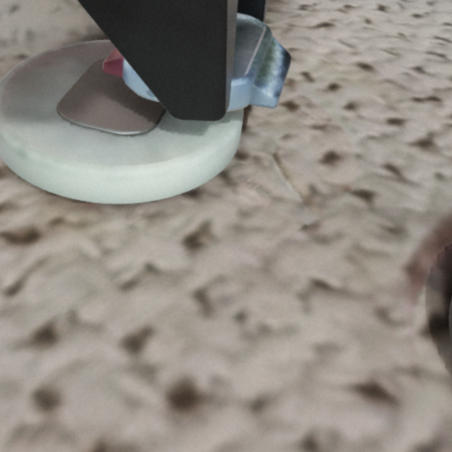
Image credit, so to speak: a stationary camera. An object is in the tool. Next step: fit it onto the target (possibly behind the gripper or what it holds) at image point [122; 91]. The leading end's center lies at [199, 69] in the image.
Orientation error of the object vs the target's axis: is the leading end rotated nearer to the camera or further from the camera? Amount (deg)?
0°
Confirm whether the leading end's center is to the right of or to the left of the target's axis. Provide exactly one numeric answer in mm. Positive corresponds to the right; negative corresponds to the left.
16.9
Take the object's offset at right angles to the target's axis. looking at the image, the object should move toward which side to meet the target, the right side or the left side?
the left side
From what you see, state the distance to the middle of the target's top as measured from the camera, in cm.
14.7 cm
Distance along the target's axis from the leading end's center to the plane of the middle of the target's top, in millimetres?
7.0 mm
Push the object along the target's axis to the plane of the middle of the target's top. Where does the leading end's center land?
[197, 95]
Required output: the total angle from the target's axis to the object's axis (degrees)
1°
